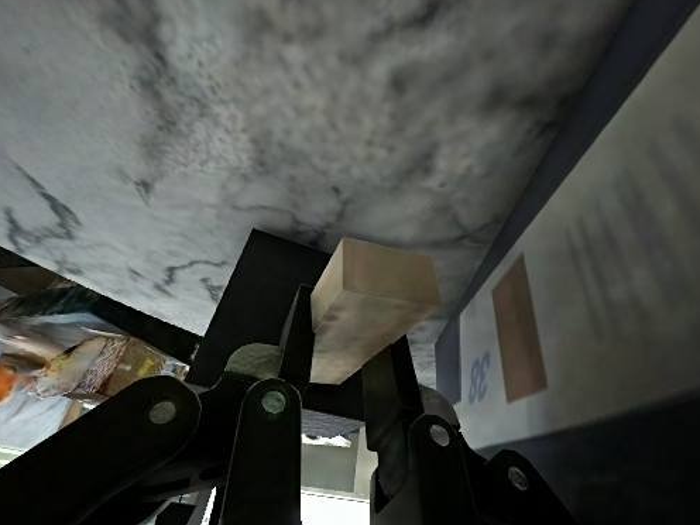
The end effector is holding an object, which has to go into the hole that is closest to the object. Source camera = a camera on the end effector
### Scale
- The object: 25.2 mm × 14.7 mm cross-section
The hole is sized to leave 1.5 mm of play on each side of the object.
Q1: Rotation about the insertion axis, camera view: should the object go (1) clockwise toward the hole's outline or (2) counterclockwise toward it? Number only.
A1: 1
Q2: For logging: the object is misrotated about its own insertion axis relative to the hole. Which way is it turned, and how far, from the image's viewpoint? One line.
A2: counterclockwise 9 degrees
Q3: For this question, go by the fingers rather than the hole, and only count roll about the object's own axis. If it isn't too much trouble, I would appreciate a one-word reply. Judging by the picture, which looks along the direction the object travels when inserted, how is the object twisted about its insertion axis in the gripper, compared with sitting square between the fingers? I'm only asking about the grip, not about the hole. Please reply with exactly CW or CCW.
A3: CCW
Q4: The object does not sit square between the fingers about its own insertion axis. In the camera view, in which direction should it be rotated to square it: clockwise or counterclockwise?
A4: Clockwise
